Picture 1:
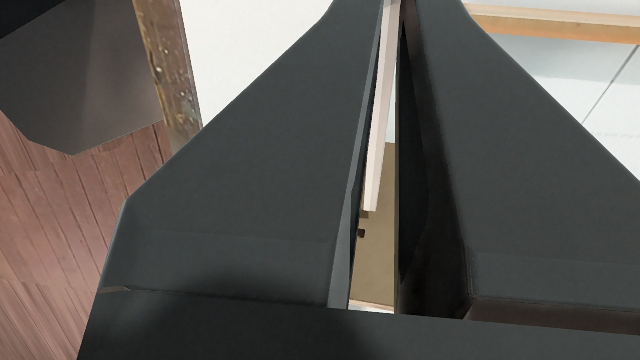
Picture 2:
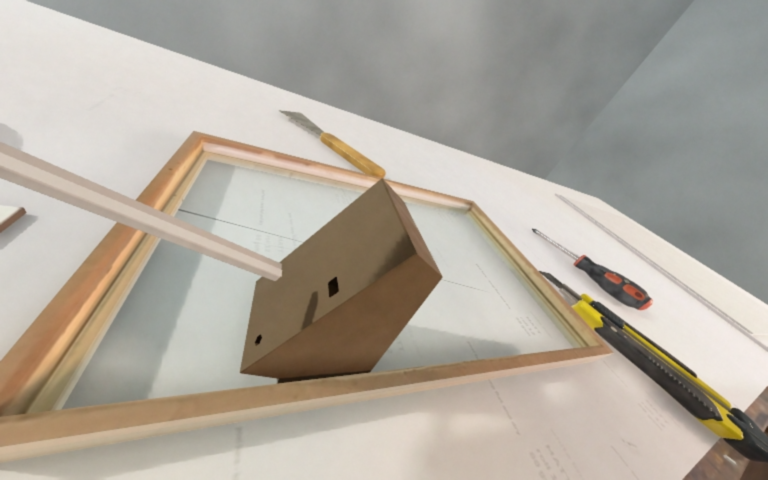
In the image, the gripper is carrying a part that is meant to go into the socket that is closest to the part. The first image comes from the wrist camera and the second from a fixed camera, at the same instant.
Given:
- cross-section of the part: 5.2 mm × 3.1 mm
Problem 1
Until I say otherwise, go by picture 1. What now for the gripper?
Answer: Swing the part's tail end 3° nearer to the camera, pivoting on its leading end. Twist it 3° anticlockwise, as seen from its tail end. Move the part 4 mm to the left and 8 mm nearer to the camera. Then slide it straight in.
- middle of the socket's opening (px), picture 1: x=357, y=232
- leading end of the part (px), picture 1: x=369, y=207
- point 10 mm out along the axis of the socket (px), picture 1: x=358, y=226
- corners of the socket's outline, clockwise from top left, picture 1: x=351, y=227, x=365, y=229, x=364, y=238, x=350, y=236
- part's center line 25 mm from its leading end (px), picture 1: x=372, y=184
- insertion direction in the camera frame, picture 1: [0.05, 0.36, 0.93]
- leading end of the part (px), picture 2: x=279, y=272
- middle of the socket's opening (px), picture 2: x=333, y=286
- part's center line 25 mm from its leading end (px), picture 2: x=184, y=234
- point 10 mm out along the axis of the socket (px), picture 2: x=308, y=274
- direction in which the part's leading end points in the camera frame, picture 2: [0.63, 0.45, 0.64]
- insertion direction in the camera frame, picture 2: [0.59, 0.49, 0.65]
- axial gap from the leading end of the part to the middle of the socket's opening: 14 mm
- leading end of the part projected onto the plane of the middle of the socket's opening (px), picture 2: x=315, y=289
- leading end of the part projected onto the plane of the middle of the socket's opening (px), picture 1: x=368, y=217
